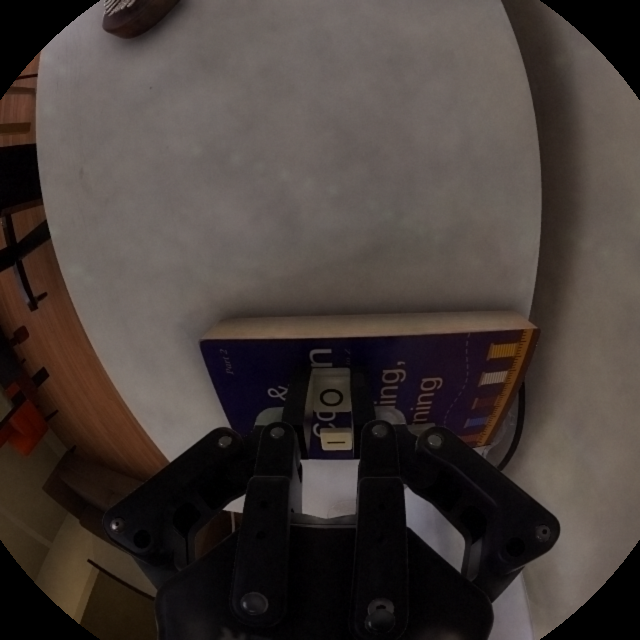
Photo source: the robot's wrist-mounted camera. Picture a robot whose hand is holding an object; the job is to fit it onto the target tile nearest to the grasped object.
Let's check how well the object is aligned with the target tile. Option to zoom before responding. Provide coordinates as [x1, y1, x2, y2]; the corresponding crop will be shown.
[280, 350, 380, 450]
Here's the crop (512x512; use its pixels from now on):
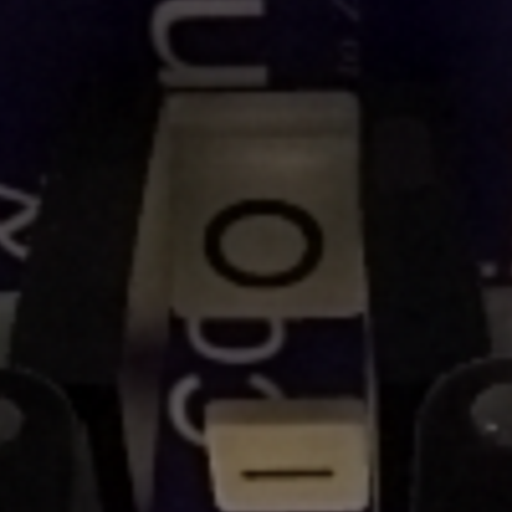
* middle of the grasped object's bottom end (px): (265, 220)
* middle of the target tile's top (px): (263, 193)
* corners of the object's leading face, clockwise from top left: (161, 139), (362, 134), (362, 295), (175, 298)
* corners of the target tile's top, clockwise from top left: (157, 119), (361, 116), (361, 260), (174, 262)
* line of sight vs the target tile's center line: 42.3°
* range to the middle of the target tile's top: 13.7 cm
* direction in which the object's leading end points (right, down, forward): [0.07, -0.31, 0.95]
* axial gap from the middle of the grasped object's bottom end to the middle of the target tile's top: 2 mm
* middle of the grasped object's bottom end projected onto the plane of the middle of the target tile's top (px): (266, 207)
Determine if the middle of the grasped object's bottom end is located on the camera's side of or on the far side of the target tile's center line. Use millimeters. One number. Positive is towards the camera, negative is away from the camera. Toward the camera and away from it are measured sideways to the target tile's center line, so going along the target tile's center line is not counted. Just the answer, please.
-2
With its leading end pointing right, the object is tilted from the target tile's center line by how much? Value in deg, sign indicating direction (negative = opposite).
0.0
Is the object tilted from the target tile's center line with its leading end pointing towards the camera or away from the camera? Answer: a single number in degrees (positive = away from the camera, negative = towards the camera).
9.6
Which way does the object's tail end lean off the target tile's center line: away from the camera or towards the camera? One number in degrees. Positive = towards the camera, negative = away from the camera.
9.6
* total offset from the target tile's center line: 2 mm
